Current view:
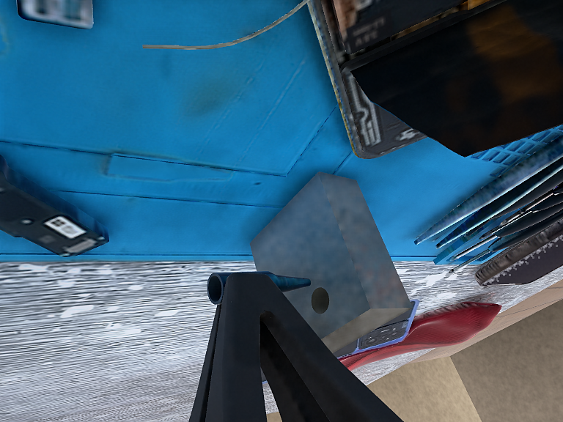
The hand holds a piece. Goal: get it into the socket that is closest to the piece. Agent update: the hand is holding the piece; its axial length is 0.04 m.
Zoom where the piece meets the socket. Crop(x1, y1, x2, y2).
crop(260, 230, 360, 330)
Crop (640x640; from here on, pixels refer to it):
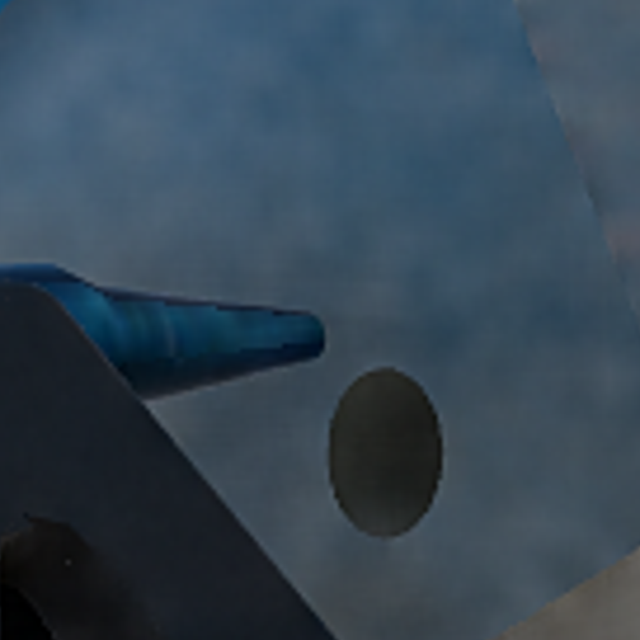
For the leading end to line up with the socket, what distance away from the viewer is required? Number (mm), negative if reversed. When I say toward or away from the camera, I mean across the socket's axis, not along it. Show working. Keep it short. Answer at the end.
Leading end at (314, 336), socket at (383, 453)
Gap along the axis ≈ 1.3 mm
Pushed straight in, it lands at (331, 336)
Its miss has a component of 51.1 px away from the viewer
Scale that way ≈ 11.68 px/mm
Offset = 51.1 / 11.68 = 4.4 mm
So: -4.4
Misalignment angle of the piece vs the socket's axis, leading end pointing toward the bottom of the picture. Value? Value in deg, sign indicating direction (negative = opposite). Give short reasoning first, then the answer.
Leading end at (314, 336)
10 mm back along its center line: (181, 344)
If it were straight, that would be at (176, 333)
The difference has a component of 11.6 px toward the bottom of the picture
At about 18.35 px/mm, that's 11.6 / 18.35 = 0.6 mm
Its rear end leans asin(0.6 / 10) = 3° that way, so its leading end points toward the top of the picture
So: -3
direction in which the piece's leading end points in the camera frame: [0.77, 0.06, 0.63]
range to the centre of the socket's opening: 15.7 cm
